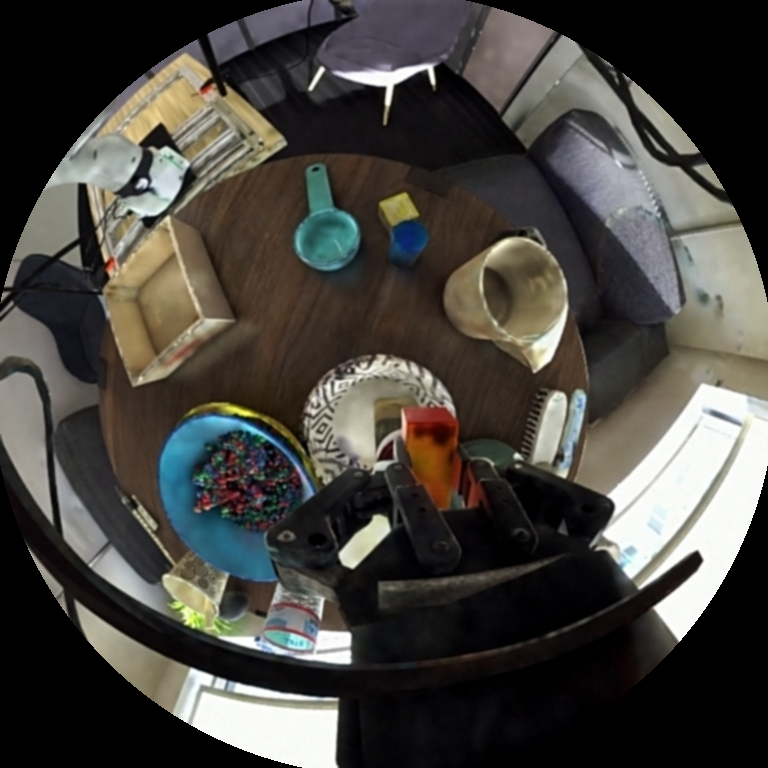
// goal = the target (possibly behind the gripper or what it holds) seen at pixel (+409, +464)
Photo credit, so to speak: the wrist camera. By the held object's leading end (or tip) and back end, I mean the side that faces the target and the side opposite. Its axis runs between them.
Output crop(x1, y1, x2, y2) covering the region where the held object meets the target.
crop(330, 370, 500, 540)
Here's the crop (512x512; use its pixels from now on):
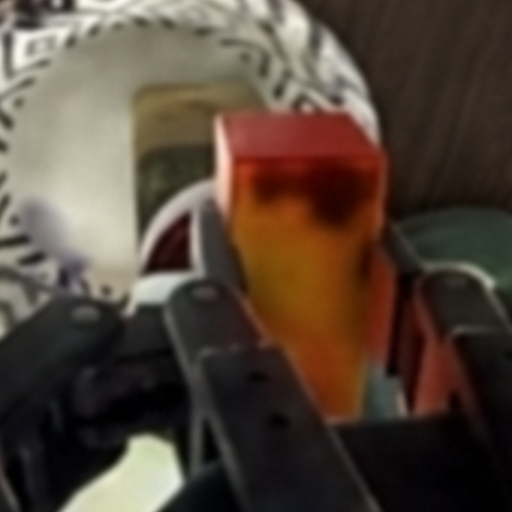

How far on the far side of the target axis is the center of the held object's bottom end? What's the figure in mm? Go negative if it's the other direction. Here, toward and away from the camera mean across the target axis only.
-8.2

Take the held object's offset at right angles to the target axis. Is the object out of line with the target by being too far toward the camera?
Yes

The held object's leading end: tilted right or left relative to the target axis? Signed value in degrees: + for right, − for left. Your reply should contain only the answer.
+1
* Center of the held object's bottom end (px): x=279, y=239
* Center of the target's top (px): x=238, y=284
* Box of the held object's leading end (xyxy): [212, 109, 349, 353]
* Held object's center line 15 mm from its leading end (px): x=290, y=270
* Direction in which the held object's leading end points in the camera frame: [-0.02, -0.20, 0.98]
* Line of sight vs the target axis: 29°
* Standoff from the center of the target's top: 1.3 mm
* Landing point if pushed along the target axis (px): x=278, y=236
